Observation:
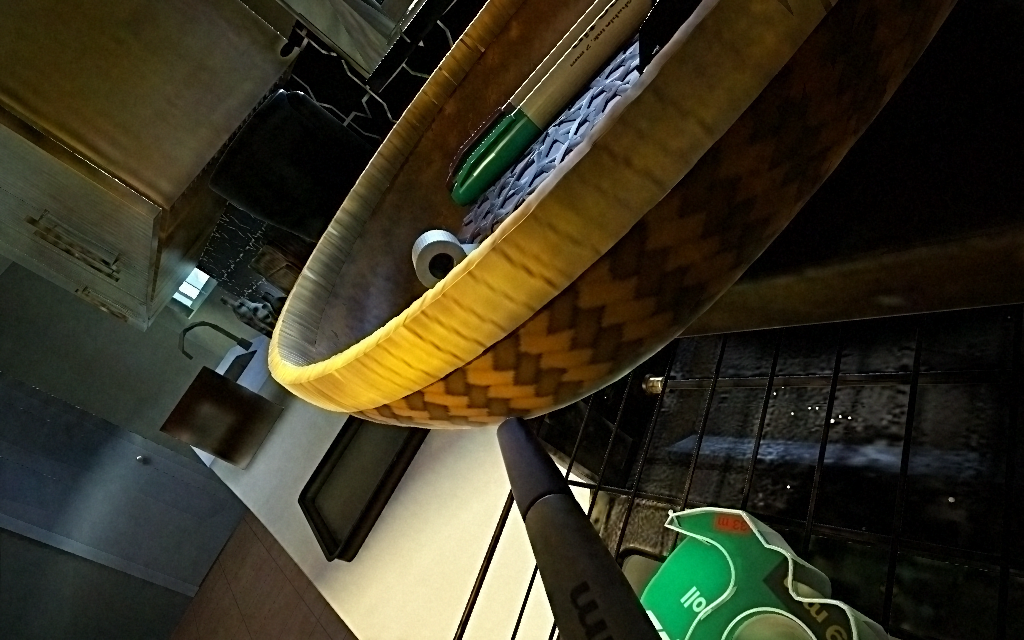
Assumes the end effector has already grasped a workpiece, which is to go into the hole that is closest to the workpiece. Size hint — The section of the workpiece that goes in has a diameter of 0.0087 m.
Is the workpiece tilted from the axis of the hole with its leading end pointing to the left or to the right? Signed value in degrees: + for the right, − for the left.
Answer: -1
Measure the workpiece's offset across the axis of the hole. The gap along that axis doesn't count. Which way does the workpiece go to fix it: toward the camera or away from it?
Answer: Toward the camera, 4.0 mm.
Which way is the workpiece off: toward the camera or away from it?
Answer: Away from the camera, 4.0 mm.
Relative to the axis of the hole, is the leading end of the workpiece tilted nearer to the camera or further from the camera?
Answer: Nearer
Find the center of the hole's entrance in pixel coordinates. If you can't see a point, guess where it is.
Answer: (442, 266)
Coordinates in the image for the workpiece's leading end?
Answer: (512, 430)
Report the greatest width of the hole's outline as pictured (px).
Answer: 28 px
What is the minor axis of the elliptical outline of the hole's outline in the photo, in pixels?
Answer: 26 px
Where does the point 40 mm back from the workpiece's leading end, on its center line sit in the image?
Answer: (585, 587)
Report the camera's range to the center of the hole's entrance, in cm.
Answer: 21.4 cm
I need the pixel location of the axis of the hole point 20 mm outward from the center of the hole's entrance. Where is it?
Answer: (449, 283)
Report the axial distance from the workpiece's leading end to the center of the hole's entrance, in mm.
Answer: 106.2 mm
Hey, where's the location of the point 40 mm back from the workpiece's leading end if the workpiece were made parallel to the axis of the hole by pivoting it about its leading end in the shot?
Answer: (578, 583)
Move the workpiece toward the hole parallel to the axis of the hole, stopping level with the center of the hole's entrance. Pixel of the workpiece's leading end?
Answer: (445, 276)
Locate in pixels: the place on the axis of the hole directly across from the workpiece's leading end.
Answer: (507, 415)
